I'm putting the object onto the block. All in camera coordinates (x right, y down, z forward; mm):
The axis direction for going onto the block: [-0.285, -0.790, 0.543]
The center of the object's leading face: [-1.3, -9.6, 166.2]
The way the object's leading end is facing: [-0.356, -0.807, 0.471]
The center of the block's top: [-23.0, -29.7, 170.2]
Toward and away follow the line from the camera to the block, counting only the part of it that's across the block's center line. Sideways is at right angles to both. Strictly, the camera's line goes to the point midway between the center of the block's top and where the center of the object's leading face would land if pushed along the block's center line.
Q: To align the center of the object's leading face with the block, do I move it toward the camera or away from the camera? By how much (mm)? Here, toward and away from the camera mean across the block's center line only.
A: Toward, 10.4 mm
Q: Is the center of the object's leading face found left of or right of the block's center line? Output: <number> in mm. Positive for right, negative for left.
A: 13.9
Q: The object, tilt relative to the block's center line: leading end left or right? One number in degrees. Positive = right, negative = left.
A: -4
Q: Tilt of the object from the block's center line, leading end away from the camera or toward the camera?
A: Toward
